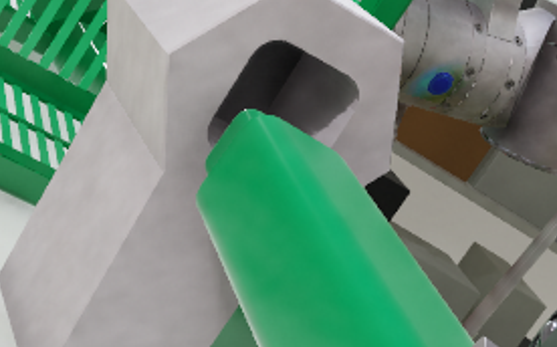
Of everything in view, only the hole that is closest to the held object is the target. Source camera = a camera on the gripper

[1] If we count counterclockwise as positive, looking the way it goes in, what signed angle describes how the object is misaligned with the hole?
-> -2.0°
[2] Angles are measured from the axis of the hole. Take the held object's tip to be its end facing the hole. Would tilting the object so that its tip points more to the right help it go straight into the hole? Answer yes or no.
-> no
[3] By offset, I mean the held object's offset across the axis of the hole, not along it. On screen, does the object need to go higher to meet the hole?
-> Yes
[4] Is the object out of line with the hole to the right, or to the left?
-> left
